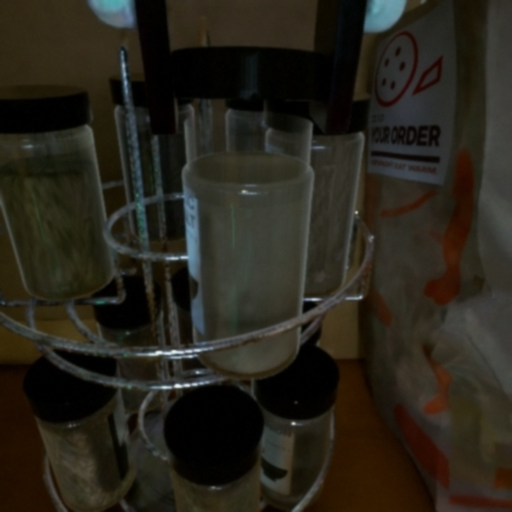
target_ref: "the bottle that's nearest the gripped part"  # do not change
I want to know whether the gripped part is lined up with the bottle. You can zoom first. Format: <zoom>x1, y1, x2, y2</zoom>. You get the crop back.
<zoom>170, 0, 450, 280</zoom>
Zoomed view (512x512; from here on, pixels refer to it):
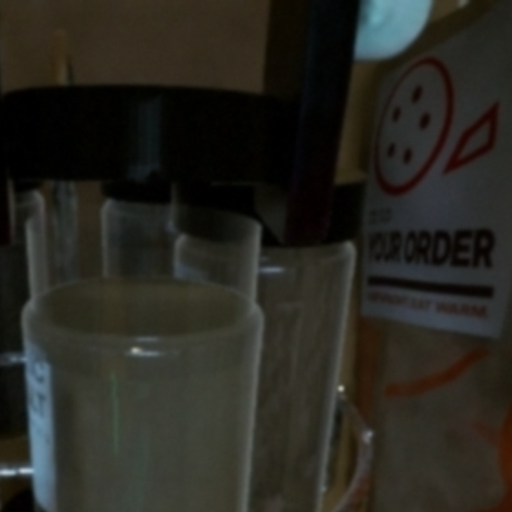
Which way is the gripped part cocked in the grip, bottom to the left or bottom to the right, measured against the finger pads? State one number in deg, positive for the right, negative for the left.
-1
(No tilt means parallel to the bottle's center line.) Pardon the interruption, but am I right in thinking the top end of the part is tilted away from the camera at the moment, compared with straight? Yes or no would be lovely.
Yes
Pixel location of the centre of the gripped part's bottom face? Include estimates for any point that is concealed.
(142, 181)
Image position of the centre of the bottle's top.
(142, 302)
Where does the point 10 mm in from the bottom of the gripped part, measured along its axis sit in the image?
(142, 115)
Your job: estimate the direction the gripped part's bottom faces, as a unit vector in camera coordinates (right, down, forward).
[-0.02, 0.93, 0.36]
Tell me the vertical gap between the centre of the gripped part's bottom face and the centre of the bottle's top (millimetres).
20.5 mm
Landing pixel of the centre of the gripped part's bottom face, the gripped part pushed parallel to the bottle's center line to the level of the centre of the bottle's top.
(141, 302)
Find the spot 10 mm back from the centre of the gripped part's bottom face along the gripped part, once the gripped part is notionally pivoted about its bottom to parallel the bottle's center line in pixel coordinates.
(142, 115)
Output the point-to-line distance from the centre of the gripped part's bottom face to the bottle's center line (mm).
0.2 mm
